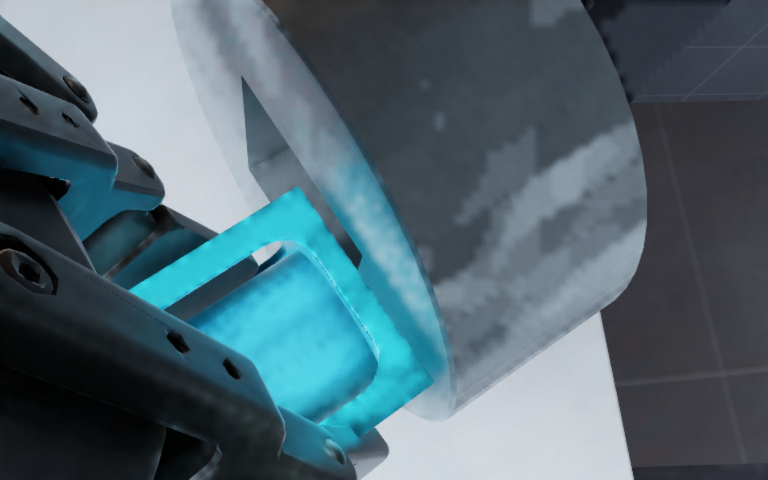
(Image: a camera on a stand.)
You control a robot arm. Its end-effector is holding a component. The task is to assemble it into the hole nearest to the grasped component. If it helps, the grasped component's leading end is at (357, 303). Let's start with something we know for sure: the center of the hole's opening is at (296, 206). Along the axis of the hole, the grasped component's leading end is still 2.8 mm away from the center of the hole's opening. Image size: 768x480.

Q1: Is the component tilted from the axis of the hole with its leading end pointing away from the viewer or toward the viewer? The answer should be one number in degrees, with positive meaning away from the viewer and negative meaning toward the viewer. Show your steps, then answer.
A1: If it were straight, the component would be seen about 77° from end-on
It's seen about 81° from end-on
Its back end leans 81 - 77 = 4° away from the viewer, so its leading end points toward the viewer
Final answer: -4

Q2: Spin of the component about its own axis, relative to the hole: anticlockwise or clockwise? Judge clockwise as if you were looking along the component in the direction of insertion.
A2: Clockwise

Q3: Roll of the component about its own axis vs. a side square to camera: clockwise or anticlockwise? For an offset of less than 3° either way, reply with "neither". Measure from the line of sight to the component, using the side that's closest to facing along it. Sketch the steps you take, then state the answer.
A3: Across its leading end, its midline runs from (299, 220) to (418, 390)
Square to the camera, that would run from (299, 217) to (415, 390)
So it's rolled about 6° anticlockwise
Final answer: Anticlockwise

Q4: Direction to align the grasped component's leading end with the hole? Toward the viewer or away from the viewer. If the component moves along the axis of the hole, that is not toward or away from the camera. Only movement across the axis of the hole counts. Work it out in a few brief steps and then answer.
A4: Leading end at (357, 303), hole at (296, 206)
Gap along the axis ≈ 2.8 mm
Pushed straight in, it lands at (368, 296)
Its miss has a component of 15.3 px toward the viewer
Scale that way ≈ 1.05 px/mm
Offset = 15.3 / 1.05 = 14.6 mm
Final answer: Away

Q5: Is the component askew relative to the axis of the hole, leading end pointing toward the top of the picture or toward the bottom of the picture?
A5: Up

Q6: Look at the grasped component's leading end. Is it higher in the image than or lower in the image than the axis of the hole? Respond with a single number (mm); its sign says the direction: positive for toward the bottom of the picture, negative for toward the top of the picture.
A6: 25.6

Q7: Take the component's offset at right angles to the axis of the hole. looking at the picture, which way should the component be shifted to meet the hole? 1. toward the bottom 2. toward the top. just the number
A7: 2

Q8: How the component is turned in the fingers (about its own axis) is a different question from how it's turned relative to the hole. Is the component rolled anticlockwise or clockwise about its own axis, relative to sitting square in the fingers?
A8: Clockwise

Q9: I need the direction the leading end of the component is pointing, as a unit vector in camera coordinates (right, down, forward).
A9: [0.81, -0.53, 0.24]

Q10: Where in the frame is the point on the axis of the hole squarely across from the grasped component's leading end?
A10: (286, 211)
